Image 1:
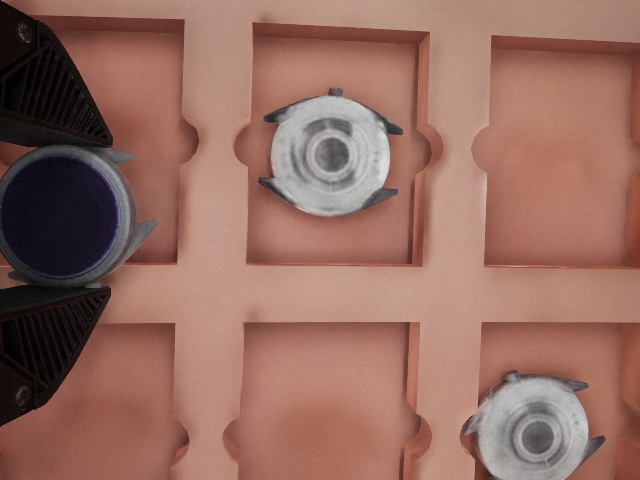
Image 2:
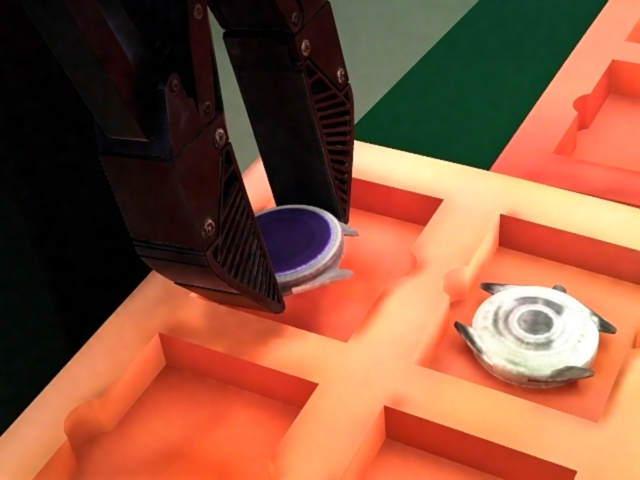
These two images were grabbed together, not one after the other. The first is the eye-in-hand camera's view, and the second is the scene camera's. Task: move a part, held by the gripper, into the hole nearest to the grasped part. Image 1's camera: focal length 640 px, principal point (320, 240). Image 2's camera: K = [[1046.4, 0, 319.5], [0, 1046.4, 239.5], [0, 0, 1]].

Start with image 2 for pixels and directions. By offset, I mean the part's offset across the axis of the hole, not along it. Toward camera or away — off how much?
20.1 mm toward the camera.
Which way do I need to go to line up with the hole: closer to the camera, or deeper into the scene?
Deeper into the scene.
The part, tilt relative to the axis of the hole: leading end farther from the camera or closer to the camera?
closer
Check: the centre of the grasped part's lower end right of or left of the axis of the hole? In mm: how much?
left, 13.3 mm
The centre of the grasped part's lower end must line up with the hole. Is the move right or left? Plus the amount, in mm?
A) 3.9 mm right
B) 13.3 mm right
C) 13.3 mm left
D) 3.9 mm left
B
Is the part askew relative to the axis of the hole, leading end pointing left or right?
right
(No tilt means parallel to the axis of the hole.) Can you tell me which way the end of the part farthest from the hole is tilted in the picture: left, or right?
Left
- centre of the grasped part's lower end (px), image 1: (74, 216)
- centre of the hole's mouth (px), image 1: (88, 142)
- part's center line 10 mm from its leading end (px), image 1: (59, 216)
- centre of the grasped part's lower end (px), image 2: (285, 263)
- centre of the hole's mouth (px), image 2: (322, 246)
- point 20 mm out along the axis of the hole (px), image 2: (318, 202)
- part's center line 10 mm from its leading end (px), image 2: (279, 240)
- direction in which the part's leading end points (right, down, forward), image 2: [0.18, 0.78, 0.60]
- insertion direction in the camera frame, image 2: [0.07, 0.75, 0.66]
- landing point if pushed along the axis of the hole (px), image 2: (289, 289)
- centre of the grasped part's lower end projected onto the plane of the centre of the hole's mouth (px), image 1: (85, 216)
